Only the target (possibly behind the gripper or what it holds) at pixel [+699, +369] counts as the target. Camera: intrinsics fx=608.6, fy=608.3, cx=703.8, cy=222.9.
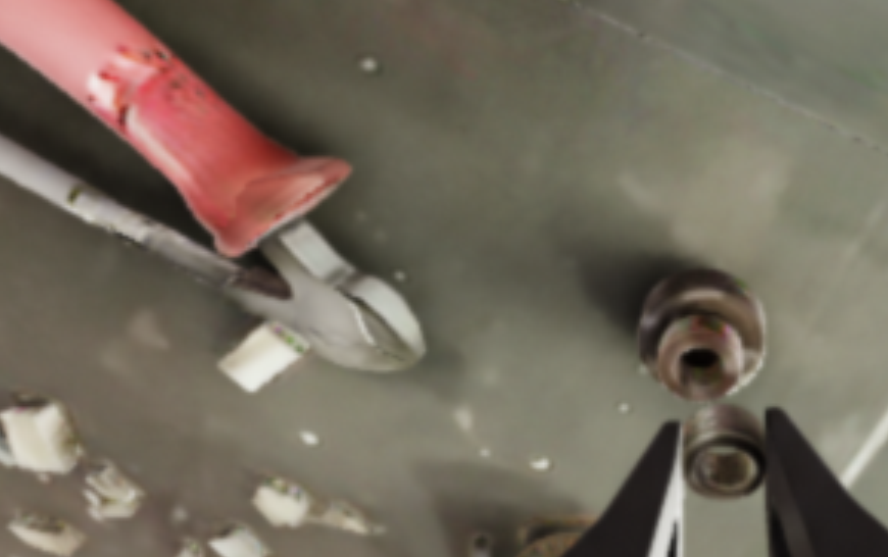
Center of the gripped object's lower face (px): (723, 434)
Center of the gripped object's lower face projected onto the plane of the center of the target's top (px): (723, 368)
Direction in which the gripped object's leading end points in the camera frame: [0.02, -0.41, 0.91]
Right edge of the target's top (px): (743, 371)
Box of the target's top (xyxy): [657, 333, 742, 404]
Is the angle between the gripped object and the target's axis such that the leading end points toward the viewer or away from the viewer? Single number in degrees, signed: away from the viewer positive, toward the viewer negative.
-1
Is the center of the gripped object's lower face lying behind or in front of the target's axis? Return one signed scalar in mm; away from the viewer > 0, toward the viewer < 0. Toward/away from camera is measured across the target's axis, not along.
-1
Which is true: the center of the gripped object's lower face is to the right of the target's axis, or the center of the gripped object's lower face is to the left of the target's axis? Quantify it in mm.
5 mm right
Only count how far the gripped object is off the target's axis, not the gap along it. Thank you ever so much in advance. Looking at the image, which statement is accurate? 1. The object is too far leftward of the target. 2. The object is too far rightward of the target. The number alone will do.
2
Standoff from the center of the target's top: 21 mm
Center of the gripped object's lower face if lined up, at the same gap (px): (696, 436)
